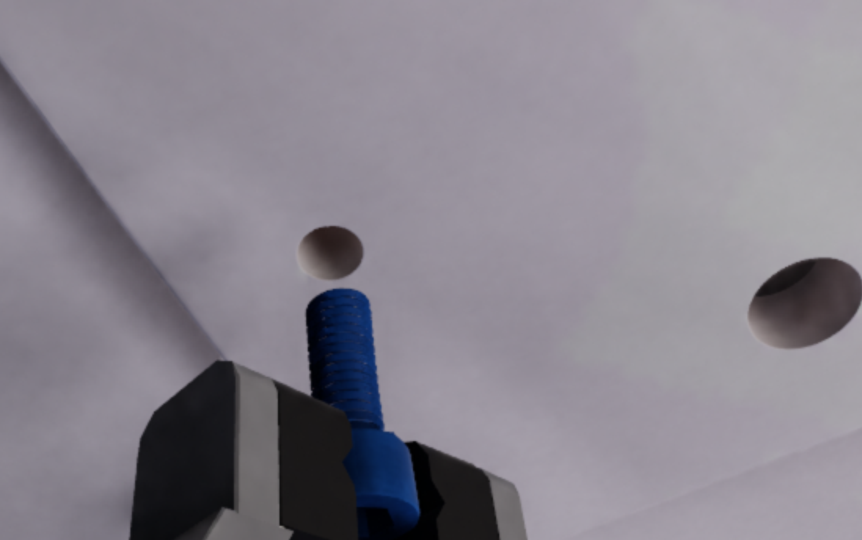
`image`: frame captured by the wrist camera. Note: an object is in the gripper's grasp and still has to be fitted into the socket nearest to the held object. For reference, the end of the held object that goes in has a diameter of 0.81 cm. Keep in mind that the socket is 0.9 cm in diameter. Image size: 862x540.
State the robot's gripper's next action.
Tilt the object's rear end 15.9° toward the camera, pivoting on its leading end. Move the object 7 mm away from the camera. Then push it straight in.
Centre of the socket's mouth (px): (330, 254)
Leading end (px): (337, 307)
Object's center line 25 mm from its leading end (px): (355, 497)
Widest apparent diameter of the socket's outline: 65 px
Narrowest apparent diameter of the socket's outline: 53 px
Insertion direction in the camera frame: [-0.07, -0.57, 0.82]
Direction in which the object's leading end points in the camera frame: [-0.08, -0.77, 0.63]
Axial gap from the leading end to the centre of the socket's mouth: 21 mm
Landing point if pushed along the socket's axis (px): (327, 214)
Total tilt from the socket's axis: 15.9°
